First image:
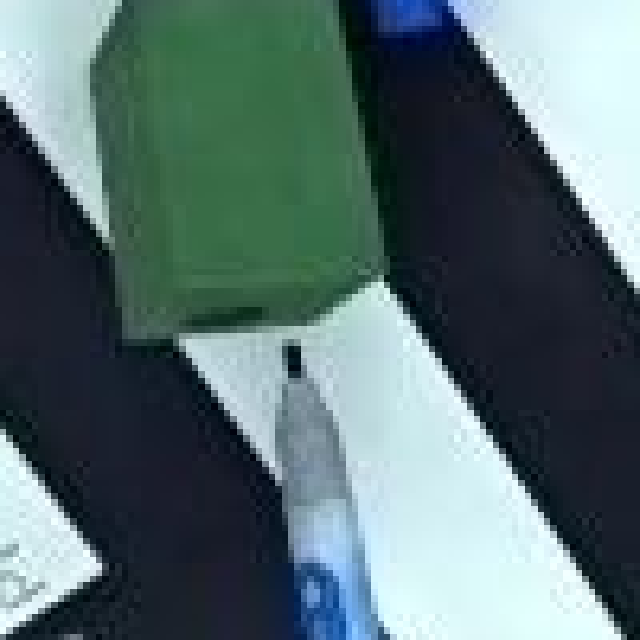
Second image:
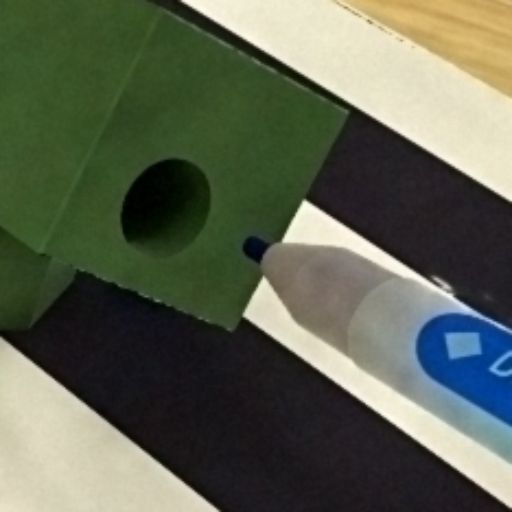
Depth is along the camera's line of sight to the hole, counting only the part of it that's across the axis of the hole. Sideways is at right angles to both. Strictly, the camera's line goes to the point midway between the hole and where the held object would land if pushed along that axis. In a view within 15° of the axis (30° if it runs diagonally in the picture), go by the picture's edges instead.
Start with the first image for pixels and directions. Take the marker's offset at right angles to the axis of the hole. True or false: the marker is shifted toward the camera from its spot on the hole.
False

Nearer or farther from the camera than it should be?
farther

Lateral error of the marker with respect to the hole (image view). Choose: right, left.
Right
